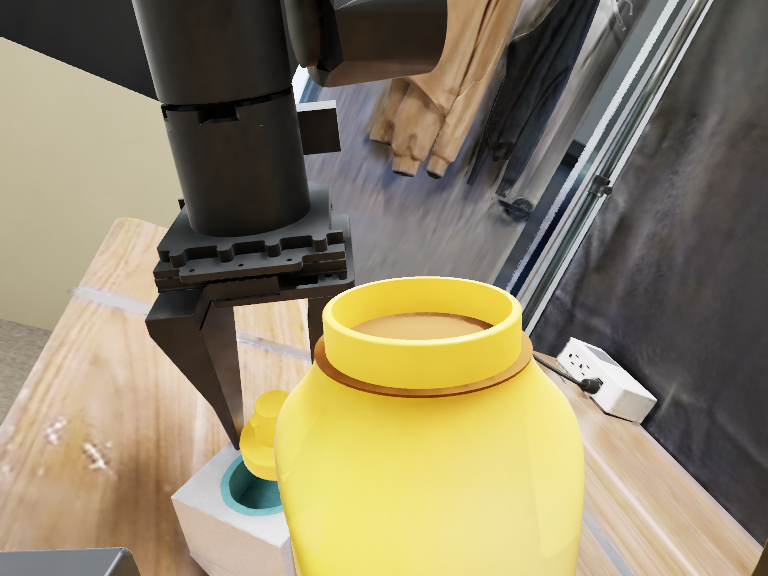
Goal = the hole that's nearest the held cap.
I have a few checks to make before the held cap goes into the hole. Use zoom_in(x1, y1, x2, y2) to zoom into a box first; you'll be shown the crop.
zoom_in(180, 340, 410, 570)
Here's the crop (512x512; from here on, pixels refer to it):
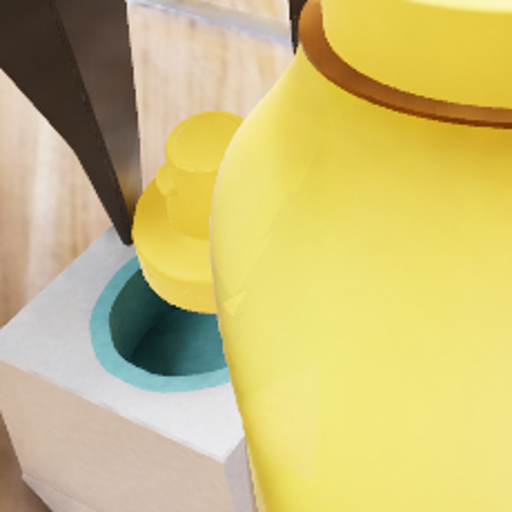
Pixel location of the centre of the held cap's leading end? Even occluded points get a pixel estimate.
x=231, y=237
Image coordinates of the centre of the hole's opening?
x=201, y=302
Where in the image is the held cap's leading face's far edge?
x=216, y=174
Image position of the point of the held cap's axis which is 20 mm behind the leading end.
x=216, y=174
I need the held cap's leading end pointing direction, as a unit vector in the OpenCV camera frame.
[0.07, 0.83, 0.56]
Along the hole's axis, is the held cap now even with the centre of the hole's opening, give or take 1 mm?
No
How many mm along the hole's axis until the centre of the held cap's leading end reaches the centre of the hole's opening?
19 mm
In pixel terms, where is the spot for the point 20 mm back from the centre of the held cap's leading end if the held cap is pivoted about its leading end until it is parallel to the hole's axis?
x=216, y=166
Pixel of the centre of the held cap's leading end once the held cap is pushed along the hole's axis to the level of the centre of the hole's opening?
x=245, y=298
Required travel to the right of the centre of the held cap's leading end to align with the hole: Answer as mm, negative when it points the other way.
-10
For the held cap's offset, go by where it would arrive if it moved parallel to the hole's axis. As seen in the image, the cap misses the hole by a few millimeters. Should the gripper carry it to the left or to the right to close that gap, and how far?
To the left, 10 mm
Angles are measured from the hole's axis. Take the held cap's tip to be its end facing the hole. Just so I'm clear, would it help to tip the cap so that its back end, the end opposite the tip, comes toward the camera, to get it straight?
No
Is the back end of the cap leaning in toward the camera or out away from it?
toward
